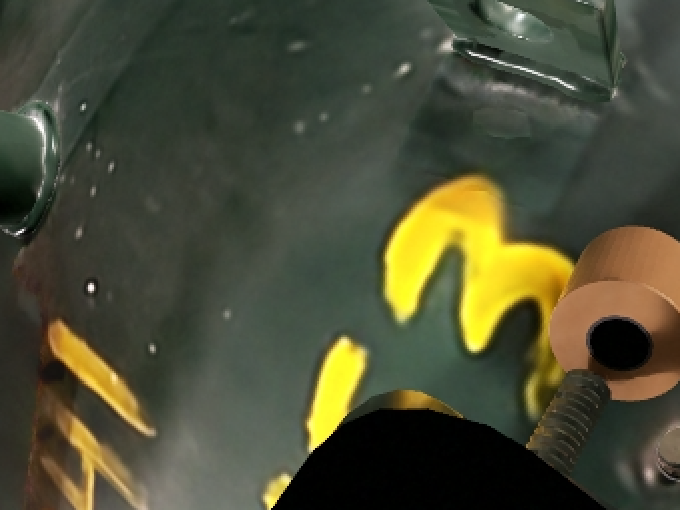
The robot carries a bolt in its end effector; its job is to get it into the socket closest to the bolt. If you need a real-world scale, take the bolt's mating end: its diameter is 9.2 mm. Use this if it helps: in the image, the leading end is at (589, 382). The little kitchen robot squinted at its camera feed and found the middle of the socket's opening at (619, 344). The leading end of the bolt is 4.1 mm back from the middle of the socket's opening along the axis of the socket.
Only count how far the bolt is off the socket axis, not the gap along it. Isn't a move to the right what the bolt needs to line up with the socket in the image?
Yes

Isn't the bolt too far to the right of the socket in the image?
No

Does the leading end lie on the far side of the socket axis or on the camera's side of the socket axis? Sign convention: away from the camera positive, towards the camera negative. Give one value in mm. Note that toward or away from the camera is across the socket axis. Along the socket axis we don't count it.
7.4

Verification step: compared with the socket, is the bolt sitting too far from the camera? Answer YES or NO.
YES

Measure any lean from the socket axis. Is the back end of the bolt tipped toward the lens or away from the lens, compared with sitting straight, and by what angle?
Away from the lens, 19°

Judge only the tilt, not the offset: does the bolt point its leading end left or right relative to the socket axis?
right
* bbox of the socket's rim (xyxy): [589, 319, 649, 368]
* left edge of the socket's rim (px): (590, 335)
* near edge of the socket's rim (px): (627, 321)
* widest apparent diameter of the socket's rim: 60 px
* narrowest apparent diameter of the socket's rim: 47 px
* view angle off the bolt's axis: 61 degrees
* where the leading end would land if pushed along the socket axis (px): (594, 368)
